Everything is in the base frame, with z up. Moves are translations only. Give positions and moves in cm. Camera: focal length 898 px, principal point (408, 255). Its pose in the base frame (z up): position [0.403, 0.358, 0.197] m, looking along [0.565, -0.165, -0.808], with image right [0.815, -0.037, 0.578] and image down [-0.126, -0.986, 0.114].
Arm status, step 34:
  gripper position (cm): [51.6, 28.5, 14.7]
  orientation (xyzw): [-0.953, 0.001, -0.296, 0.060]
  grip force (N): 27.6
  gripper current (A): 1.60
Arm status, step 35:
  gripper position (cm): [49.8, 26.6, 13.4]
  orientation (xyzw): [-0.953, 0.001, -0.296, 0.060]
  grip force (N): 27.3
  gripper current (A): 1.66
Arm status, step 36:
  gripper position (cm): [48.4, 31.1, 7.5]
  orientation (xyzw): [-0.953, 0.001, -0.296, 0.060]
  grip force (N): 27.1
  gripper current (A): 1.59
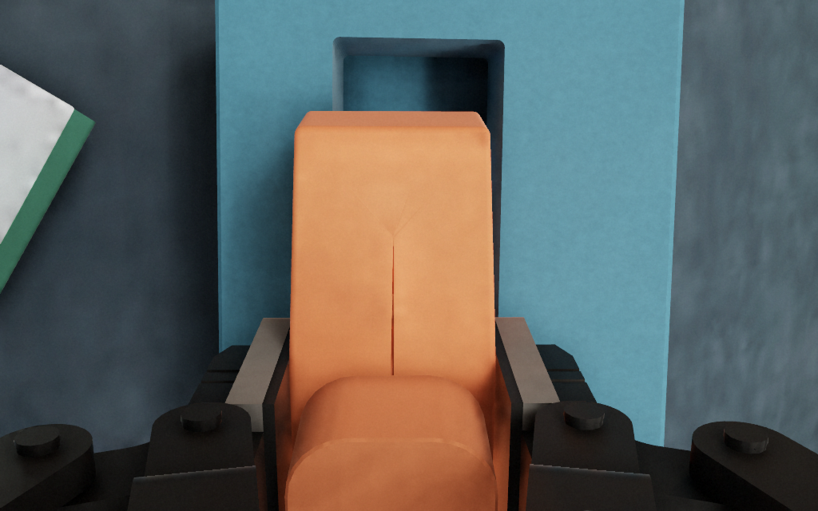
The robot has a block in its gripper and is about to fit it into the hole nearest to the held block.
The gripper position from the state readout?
[48.4, 31.1, 7.5]
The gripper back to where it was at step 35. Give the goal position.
[49.8, 26.6, 13.4]
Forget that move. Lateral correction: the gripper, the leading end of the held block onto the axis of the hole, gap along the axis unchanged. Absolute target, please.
[48.8, 32.4, 7.7]
